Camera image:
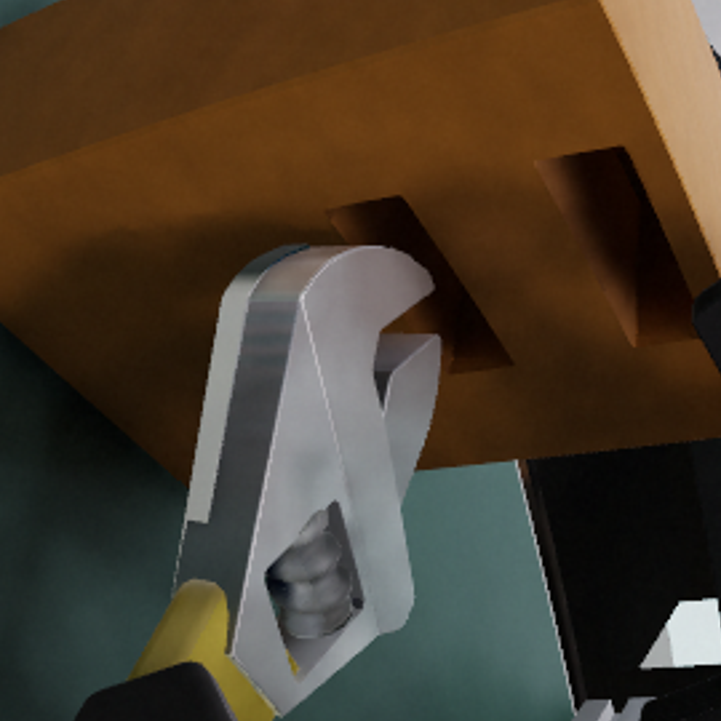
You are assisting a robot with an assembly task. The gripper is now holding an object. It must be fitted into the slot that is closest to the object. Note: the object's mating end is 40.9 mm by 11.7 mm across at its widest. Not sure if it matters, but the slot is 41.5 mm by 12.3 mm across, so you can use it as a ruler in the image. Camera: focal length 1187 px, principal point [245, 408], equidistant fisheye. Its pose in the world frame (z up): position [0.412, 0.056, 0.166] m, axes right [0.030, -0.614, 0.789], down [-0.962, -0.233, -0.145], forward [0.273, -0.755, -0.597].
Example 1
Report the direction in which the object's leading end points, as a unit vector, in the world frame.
[0.86, -0.48, 0.15]
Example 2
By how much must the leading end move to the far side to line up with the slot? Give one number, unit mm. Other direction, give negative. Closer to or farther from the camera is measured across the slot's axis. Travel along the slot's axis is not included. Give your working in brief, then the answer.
Leading end at [400, 271], slot at [426, 292]
Gap along the axis ≈ 2.3 mm
Pushed straight in, it lands at [403, 259]
Its miss has a component of 28.3 px to the near side
Scale that way ≈ 4.22 px/mm
Offset = 28.3 / 4.22 = 6.7 mm
So: +6.7
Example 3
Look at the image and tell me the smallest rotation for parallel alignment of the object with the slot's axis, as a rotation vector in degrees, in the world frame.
[3, 8, 10]
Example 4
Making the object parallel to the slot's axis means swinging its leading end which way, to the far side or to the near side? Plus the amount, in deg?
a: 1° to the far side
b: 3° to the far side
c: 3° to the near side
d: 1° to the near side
c
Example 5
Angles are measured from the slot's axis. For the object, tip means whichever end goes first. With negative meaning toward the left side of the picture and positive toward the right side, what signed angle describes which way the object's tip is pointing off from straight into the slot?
+13°
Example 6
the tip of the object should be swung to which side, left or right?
left
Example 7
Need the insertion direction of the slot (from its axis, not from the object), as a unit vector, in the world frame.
[0.95, -0.32, 0.00]
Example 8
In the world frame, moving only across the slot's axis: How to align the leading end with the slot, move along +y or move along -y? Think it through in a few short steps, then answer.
Move right ≈ 4.2 mm, along [-0.19, -0.55, 0.81]
Move to the far side ≈ 6.7 mm, along [-0.26, -0.77, -0.58]
y: 4.2 × -0.55 + 6.7 × -0.77 = -7.5 mm
So: -y
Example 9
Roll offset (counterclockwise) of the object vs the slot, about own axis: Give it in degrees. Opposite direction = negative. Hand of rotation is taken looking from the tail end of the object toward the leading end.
-4
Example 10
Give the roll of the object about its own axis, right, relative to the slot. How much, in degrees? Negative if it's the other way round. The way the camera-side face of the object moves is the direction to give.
+4
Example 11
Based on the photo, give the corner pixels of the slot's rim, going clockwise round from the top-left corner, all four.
[322, 210], [400, 192], [516, 365], [447, 375]
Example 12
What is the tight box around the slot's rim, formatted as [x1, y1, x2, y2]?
[322, 192, 516, 375]
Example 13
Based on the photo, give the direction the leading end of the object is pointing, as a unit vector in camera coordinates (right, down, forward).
[0.44, -0.74, 0.51]
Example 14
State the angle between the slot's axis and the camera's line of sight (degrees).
52
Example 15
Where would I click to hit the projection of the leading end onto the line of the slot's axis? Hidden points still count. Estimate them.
[423, 304]
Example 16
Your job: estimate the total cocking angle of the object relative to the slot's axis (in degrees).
13
